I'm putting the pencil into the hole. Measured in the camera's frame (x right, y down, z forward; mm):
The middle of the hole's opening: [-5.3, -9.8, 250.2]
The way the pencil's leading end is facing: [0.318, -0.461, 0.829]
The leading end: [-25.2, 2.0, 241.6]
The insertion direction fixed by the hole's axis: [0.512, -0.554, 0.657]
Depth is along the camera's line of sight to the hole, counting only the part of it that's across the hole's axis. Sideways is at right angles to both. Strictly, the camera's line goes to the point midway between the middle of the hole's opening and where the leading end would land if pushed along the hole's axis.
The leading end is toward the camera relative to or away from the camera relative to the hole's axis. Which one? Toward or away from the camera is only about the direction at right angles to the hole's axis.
Away

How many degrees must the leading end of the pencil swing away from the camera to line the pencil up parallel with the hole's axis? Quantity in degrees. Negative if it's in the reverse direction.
-15

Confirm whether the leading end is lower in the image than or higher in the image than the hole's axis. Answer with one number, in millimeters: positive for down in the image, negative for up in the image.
-6
